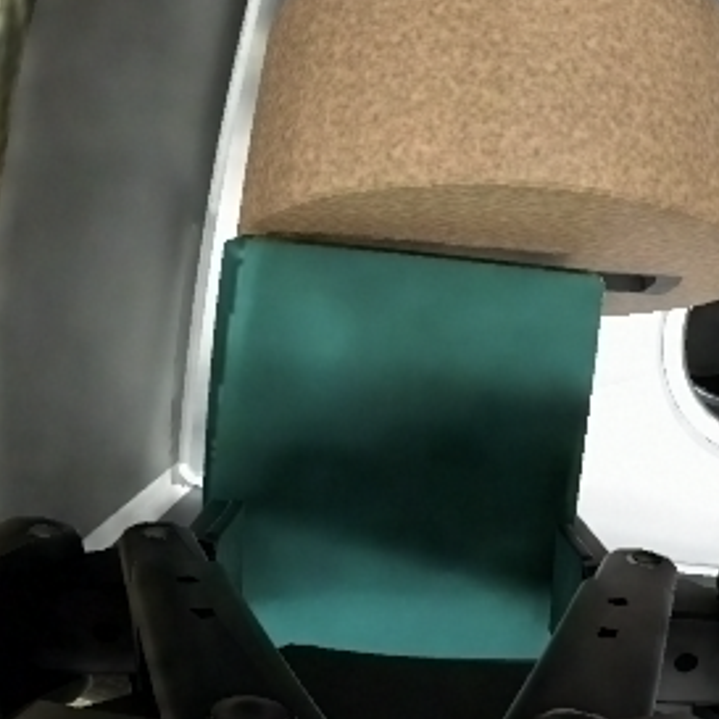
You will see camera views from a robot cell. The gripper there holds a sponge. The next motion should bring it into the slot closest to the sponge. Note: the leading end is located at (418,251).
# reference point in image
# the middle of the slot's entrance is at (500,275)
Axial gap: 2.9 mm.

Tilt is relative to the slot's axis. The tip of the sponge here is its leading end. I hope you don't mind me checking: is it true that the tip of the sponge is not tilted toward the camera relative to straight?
No

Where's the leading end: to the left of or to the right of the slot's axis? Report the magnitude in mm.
Left, 18.3 mm

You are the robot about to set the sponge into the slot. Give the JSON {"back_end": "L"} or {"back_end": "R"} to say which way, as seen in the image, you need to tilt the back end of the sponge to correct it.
{"back_end": "R"}

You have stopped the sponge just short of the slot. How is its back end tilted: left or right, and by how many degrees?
Left, 2.9°

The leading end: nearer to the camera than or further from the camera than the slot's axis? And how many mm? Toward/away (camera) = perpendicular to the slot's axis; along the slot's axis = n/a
Hard to tell from this view: somewhere between 33.0 mm nearer and 21.0 mm nearer. A closer look or another angle would help.

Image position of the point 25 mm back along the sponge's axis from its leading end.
(405,376)

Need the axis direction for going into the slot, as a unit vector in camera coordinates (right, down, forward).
[0.06, -0.98, 0.16]

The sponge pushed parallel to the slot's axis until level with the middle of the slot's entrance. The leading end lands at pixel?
(419,237)
